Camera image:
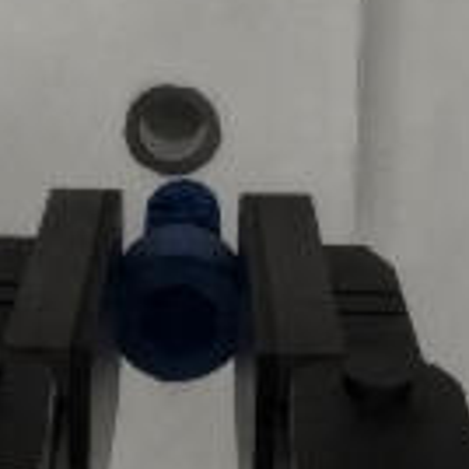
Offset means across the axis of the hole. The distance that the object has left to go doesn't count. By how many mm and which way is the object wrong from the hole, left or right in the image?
1.9 mm right
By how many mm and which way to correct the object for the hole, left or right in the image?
1.9 mm left
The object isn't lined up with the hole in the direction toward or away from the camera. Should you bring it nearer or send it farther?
Farther
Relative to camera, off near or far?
Near
